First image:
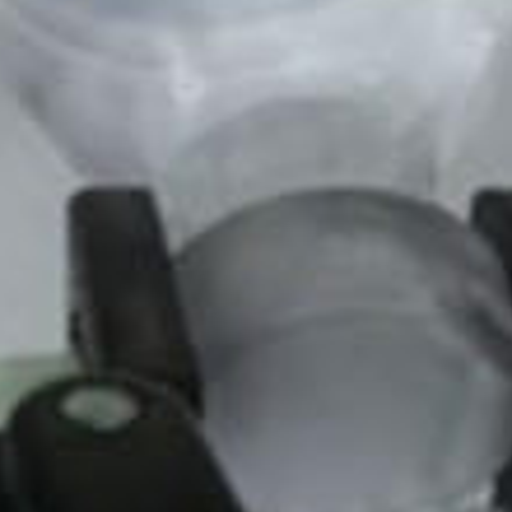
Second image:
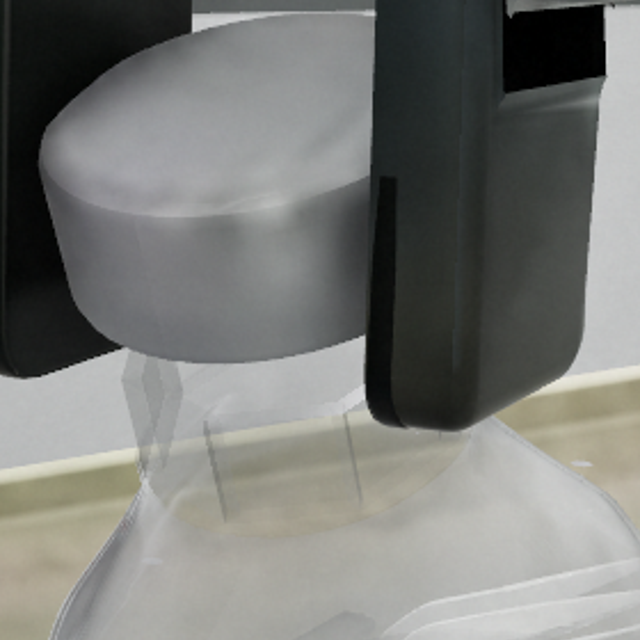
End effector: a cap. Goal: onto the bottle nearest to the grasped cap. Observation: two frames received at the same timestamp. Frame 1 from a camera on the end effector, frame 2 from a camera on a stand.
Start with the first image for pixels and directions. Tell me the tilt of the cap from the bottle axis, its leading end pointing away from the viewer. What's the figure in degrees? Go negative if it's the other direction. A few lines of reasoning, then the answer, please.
If it were straight, the cap would be seen about 51° from end-on
It's seen about 50° from end-on
Its tail end leans 51 - 50 = 1° toward the viewer, so its leading end points away from the viewer
So: 1
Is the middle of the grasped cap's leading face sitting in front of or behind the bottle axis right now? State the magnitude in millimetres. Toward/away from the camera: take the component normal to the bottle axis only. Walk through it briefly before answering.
The first image: leading end at (321, 308), bottle at (316, 276)
The second image: leading end at (284, 248), bottle at (290, 323)
Let g be the gap along the axis, d the offset away from the first image's camera, and s the offset to the right in the first image
s ≈ -0.1 mm
In the first image it looks 2.6 mm out along the axis: 0.76 g + 0.64 d = 2.6
In the second image it looks 5.3 mm out along the axis: 0.83 g - 0.52 d - 0.19 s = 5.3
Solving: g = 5.1 mm, d = -2.0 mm
So: in front, 2.0 mm
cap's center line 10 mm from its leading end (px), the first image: (341, 408)
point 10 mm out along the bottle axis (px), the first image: (336, 371)
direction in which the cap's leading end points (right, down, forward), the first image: [-0.03, -0.64, 0.77]
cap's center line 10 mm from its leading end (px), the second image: (258, 126)
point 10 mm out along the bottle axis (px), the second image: (266, 205)
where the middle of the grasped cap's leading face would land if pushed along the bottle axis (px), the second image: (296, 307)
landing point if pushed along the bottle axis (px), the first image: (311, 261)
